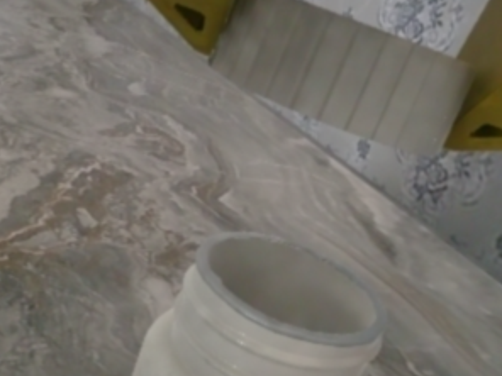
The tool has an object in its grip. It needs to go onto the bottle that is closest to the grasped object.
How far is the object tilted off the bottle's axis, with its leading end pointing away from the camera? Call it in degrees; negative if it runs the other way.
-7
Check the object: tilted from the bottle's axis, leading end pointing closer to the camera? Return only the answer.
yes
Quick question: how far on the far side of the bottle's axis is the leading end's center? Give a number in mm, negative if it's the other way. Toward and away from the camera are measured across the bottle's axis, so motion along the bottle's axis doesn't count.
4
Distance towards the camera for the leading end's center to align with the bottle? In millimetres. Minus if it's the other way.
4
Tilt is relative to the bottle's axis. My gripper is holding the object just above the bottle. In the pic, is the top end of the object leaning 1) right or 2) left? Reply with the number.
1
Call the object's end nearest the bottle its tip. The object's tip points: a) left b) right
a
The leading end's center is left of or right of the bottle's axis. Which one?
left
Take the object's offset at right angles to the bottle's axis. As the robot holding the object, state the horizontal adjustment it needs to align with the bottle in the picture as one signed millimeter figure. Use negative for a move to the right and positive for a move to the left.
-6 mm
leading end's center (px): (320, 105)
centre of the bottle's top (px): (291, 280)
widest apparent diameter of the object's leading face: 248 px
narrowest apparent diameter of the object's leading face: 26 px
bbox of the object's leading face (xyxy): [207, 61, 438, 156]
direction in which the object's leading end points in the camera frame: [-0.34, 0.90, 0.26]
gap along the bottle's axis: 31 mm
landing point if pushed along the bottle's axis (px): (262, 259)
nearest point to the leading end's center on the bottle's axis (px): (354, 123)
